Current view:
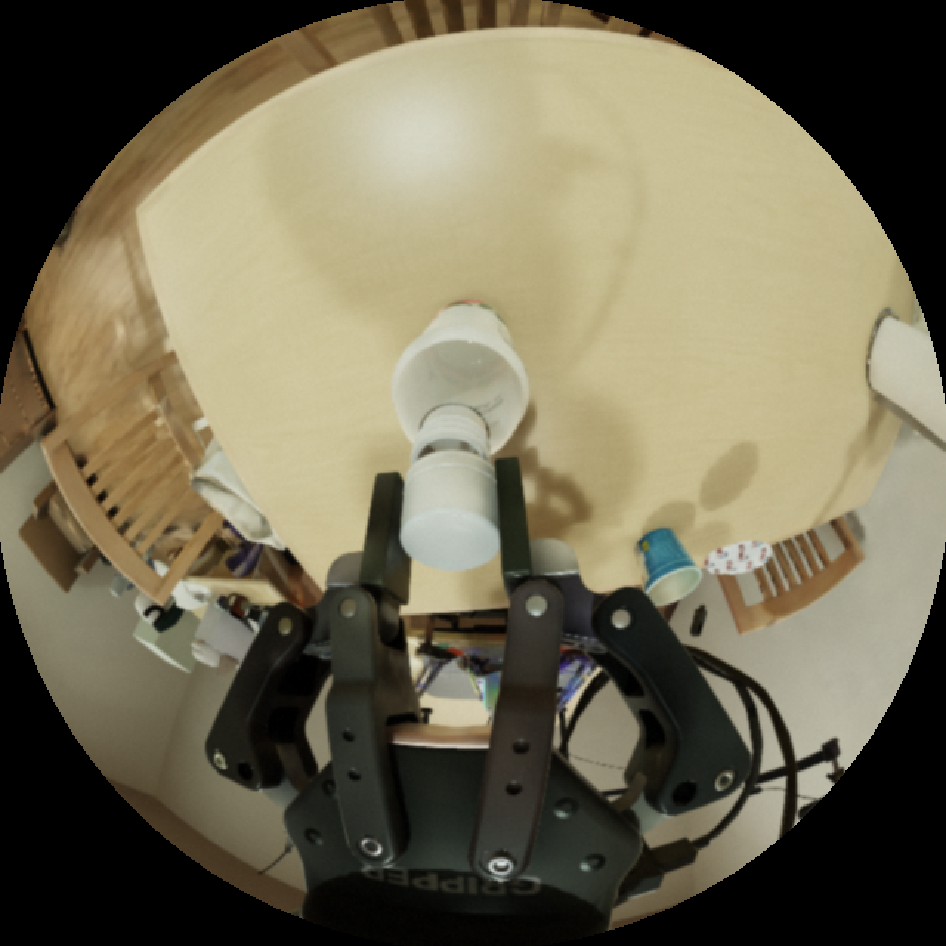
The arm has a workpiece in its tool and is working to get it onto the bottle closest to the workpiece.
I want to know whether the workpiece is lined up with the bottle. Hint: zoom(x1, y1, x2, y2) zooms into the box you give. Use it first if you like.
zoom(390, 390, 600, 600)
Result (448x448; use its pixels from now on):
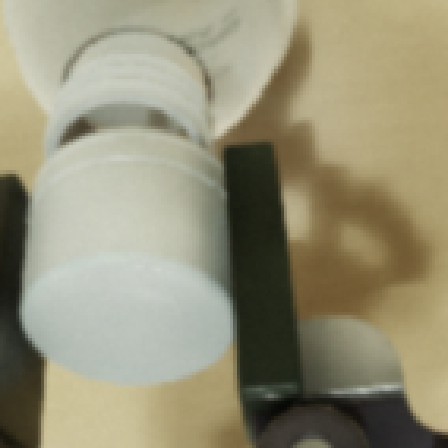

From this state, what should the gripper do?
Swing the workpiece's rear end 5.8 degrees toward the camera, pivoting on its leading end. Move the workpiece 2.2 mm left and 6.8 mm toward the camera. Then guide it straight on.

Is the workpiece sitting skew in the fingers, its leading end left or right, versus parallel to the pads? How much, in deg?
0.1 degrees left

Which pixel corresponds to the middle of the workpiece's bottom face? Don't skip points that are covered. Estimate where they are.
(136,209)

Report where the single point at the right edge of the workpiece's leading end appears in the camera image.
(240,218)

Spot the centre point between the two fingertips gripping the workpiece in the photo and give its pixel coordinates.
(132,196)

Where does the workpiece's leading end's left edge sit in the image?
(31,198)

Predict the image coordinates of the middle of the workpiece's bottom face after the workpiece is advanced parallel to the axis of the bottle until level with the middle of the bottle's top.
(137,200)
